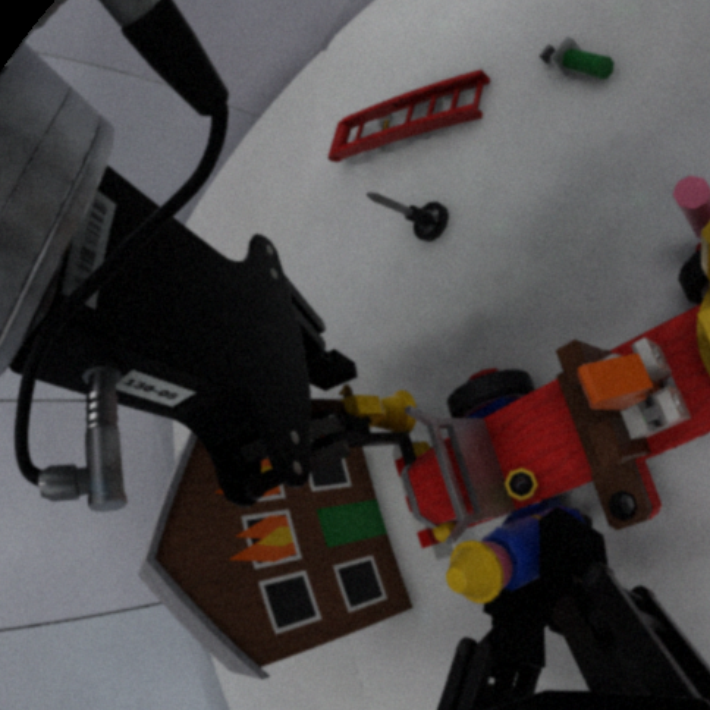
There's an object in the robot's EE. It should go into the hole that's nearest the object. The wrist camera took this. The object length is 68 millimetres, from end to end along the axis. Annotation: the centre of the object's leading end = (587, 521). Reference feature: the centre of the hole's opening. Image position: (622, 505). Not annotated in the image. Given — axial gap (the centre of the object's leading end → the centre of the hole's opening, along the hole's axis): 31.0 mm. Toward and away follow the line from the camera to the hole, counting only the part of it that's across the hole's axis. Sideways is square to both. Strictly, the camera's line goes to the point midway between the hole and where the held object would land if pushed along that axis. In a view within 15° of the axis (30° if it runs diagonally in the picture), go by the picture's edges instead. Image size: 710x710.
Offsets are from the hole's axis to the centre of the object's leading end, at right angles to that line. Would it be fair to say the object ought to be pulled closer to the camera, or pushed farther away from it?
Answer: pulled

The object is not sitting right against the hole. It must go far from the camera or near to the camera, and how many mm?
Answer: Near to the camera, by 1.8 mm.

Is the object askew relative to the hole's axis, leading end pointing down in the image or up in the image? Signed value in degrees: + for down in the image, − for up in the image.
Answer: 1

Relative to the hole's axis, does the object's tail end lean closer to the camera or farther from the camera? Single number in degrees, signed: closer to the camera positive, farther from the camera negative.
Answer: 0
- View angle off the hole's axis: 23°
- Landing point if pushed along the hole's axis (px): (618, 506)
